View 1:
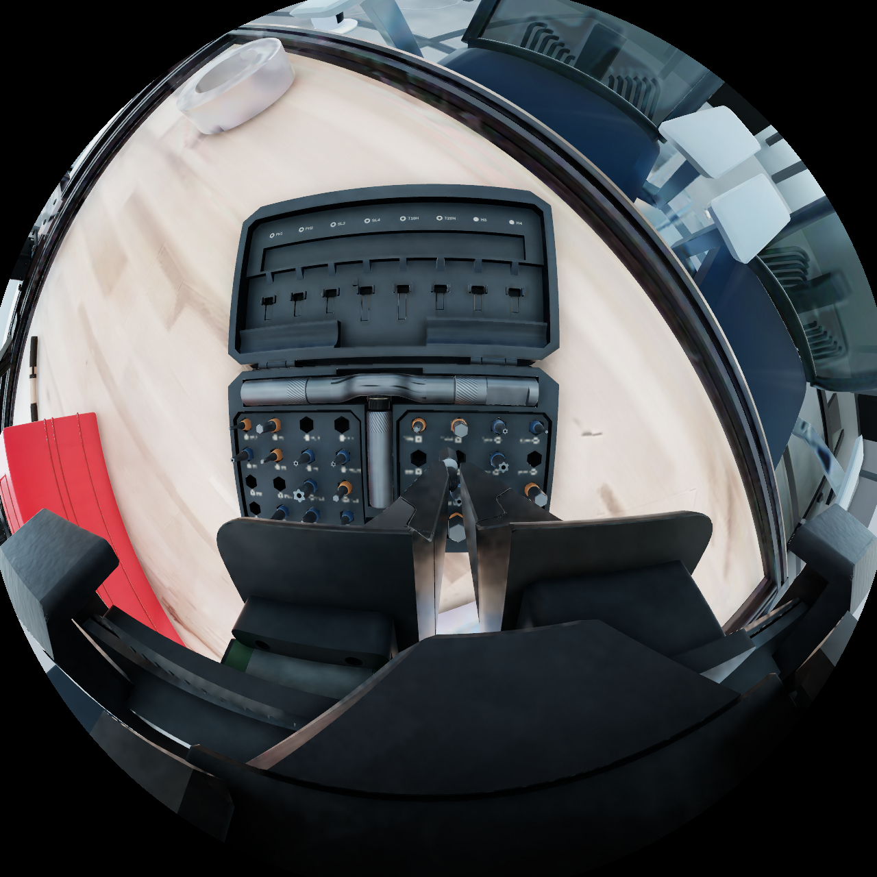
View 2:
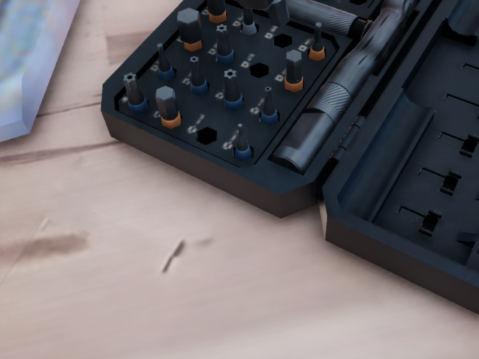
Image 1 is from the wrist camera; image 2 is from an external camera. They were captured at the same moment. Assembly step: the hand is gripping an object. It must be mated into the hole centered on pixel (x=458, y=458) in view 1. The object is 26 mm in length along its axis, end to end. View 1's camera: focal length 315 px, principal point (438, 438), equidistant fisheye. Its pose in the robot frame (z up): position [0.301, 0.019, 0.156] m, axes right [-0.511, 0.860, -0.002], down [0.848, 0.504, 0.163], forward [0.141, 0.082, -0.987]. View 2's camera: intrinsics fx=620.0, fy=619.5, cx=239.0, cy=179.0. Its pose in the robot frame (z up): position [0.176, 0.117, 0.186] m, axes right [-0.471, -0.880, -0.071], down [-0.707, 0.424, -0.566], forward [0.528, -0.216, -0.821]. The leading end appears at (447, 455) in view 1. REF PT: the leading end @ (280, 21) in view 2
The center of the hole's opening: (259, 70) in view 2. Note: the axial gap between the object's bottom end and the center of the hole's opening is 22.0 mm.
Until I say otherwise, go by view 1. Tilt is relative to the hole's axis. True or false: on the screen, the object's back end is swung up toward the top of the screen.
False
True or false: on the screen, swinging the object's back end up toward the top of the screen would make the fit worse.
False
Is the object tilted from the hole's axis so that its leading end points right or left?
Left
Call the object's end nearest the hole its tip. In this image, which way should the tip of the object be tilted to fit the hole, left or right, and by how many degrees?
Right, 2.1 degrees
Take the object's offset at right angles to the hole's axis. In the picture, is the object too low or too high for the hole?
It's too high in the picture.
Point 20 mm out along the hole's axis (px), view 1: (461, 470)
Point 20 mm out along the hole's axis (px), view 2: (256, 29)
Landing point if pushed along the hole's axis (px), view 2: (281, 66)
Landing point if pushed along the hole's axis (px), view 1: (445, 444)
